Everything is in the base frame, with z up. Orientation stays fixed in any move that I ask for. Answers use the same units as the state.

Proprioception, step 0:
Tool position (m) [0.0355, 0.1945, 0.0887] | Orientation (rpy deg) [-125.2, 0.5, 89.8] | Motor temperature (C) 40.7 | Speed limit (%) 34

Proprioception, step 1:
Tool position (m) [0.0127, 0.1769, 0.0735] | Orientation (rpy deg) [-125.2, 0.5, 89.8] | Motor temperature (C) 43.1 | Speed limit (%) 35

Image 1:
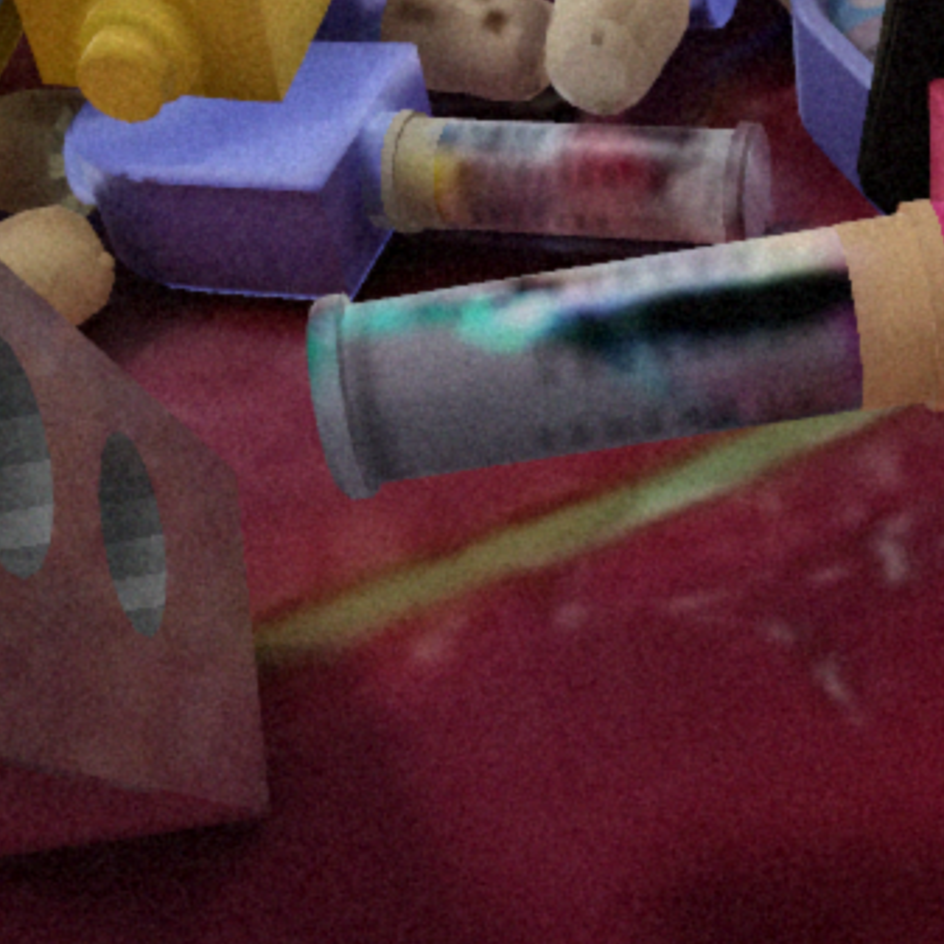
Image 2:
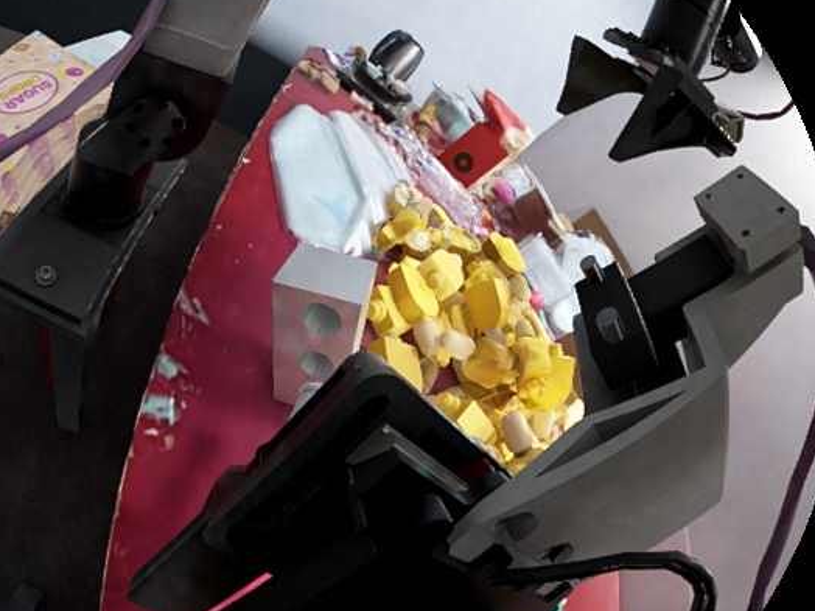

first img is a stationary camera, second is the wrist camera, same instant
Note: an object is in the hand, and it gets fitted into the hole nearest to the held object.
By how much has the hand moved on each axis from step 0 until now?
[-0.0228, -0.0176, -0.0152]
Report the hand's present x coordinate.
0.0127 m
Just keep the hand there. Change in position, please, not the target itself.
[0.0000, 0.0000, 0.0000]
